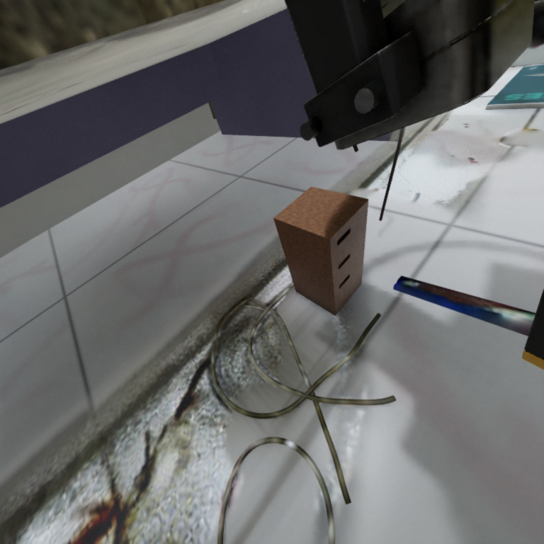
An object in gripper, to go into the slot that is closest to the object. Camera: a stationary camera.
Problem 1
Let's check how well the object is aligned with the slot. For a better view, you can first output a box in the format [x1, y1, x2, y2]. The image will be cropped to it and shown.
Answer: [284, 130, 544, 390]
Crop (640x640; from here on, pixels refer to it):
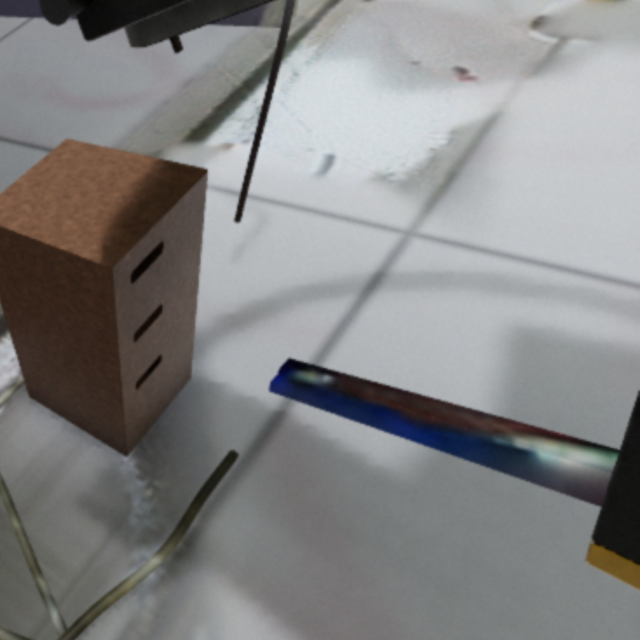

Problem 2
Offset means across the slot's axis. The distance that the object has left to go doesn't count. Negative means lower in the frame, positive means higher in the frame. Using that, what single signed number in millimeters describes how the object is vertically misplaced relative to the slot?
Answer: +1.0 mm

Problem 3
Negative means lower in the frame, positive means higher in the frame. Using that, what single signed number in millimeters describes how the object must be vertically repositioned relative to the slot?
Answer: -1.0 mm

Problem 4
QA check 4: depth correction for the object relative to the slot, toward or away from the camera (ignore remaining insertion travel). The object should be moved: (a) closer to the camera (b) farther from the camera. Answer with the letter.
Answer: b

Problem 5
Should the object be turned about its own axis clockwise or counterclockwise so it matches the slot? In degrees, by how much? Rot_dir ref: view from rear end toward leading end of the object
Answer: 15° counterclockwise

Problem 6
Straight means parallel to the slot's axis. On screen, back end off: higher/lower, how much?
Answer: Higher, 6°

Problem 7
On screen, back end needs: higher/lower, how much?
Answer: Lower, 6°

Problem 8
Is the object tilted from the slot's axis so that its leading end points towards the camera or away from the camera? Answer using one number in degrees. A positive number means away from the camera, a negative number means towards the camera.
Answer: +7

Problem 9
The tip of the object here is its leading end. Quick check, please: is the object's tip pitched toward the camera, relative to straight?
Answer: No
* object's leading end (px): [277, 373]
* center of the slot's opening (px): [148, 323]
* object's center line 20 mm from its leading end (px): [388, 408]
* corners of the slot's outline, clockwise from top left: [162, 302], [162, 312], [133, 344], [133, 334]
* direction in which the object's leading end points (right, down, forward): [-0.64, -0.29, 0.71]
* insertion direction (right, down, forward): [-0.69, -0.41, 0.60]
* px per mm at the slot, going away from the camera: 1.5
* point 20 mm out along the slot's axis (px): [223, 355]
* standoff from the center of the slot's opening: 32.1 mm
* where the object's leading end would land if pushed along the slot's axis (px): [147, 318]
